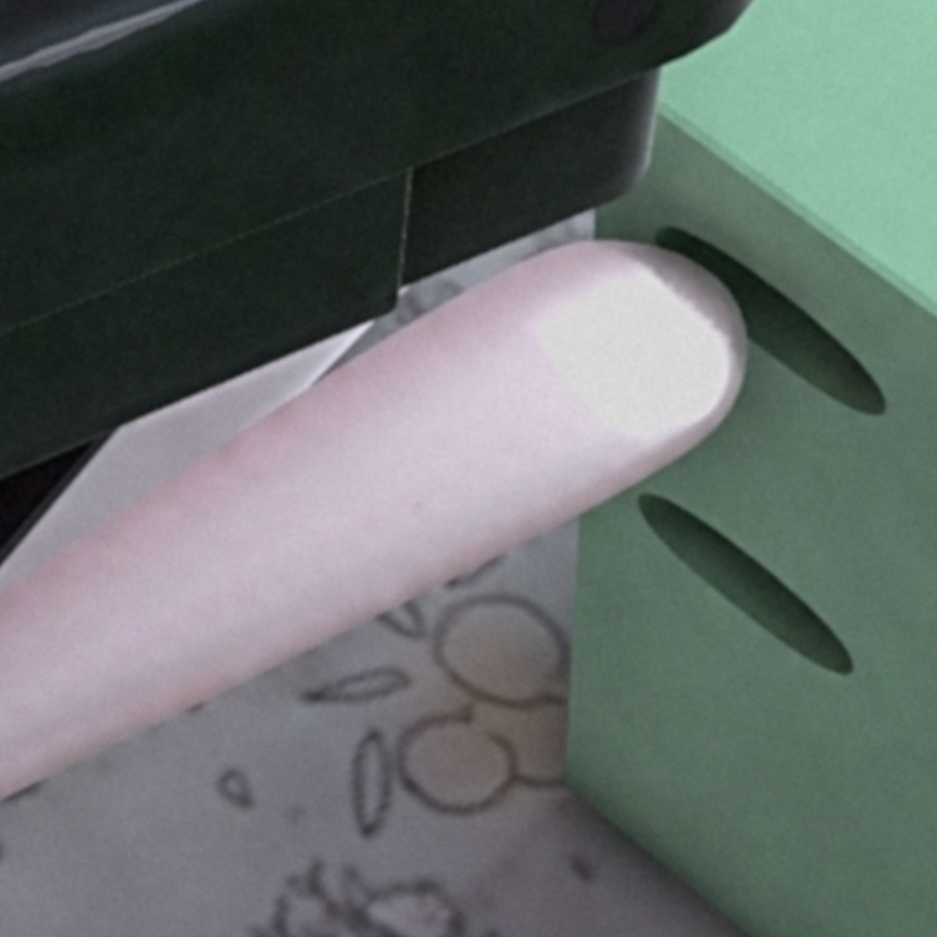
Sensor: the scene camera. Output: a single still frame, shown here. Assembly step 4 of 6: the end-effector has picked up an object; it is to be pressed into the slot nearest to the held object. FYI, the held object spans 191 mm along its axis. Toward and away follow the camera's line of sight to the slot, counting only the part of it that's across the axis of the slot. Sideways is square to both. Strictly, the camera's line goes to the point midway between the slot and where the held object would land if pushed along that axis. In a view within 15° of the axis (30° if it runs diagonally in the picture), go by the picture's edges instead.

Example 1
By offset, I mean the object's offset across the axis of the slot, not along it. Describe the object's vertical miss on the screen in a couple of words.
Too far up
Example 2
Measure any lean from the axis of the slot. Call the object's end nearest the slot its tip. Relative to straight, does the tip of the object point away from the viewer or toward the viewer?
toward
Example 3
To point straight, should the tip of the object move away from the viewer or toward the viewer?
away
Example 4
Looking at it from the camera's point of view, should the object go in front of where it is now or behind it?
behind
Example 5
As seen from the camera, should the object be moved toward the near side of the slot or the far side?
far
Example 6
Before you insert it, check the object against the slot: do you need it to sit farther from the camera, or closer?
Farther
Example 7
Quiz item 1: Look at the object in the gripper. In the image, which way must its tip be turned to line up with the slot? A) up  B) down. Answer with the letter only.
A
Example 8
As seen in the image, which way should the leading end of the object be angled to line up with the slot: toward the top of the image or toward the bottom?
top
